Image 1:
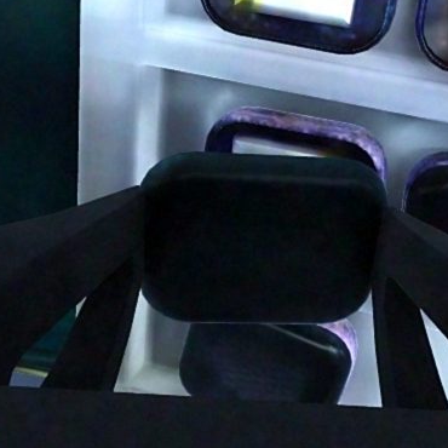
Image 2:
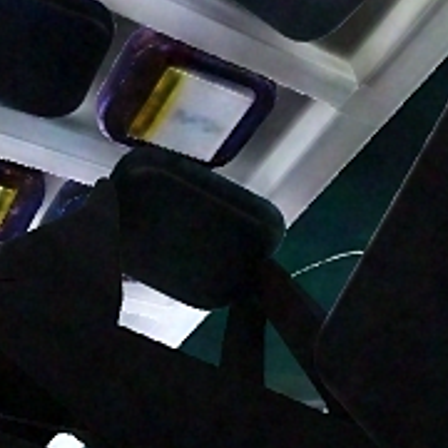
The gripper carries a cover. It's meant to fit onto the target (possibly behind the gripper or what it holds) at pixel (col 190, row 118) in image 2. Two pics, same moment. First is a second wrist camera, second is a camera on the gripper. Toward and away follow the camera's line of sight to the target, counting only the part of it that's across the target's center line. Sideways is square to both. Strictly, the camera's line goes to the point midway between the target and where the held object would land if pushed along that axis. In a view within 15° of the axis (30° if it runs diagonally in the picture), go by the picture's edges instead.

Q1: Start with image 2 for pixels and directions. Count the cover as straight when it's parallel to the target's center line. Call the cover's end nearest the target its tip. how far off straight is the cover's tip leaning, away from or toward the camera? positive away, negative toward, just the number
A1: +17°

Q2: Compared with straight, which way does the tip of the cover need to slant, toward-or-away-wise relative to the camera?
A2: Toward the camera

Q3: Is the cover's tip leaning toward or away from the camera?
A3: It's leaning away from the camera.

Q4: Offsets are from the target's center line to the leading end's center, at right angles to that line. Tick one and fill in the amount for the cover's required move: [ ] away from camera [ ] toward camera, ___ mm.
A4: Toward camera, 4 mm

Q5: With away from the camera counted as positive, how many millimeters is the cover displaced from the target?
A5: 4 mm

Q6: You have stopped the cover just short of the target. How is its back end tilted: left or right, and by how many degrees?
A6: Left, 9°

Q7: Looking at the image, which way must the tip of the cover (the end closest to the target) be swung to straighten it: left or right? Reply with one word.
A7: left

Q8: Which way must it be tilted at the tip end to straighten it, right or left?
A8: left

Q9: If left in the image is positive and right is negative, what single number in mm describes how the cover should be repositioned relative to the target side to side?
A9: -9 mm

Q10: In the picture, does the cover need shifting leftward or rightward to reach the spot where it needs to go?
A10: It needs shifting rightward.
